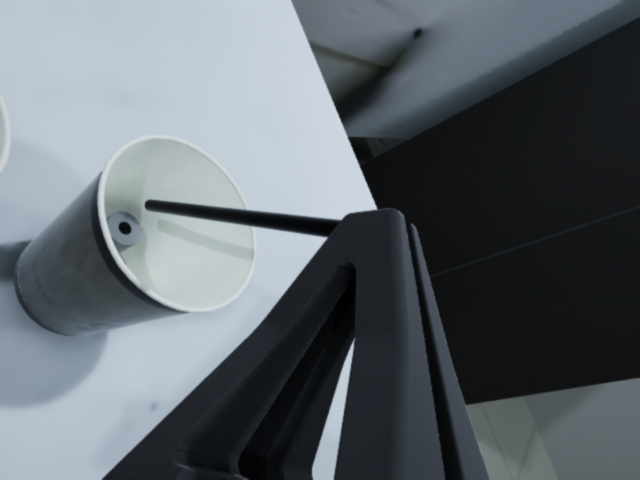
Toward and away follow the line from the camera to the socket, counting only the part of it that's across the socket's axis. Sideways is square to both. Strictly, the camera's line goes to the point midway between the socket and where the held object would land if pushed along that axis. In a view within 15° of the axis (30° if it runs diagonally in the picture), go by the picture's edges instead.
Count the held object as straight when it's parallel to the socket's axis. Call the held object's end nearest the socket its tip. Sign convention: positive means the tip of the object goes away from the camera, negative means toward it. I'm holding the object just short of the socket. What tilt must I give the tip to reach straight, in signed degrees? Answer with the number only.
-22

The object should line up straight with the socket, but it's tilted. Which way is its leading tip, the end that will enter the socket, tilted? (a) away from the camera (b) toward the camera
a

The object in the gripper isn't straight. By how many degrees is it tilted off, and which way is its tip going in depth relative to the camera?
22°, tip away from the camera

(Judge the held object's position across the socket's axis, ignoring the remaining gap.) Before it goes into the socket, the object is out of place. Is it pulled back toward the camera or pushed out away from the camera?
Pulled back

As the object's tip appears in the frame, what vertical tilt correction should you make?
Tip tilted down

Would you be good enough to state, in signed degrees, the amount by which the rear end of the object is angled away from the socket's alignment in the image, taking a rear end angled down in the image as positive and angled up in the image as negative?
+17°
